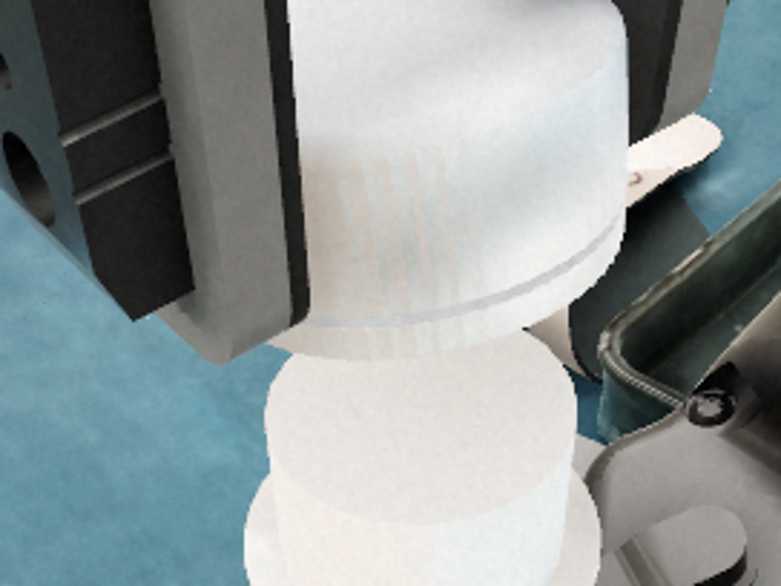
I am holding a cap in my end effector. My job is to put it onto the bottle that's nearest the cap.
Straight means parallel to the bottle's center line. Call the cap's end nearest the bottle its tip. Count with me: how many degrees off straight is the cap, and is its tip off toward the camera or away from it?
11 degrees, toward the camera.
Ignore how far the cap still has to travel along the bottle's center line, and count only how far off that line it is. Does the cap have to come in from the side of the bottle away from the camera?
Yes
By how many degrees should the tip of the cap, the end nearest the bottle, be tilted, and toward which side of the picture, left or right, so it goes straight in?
7° to the left
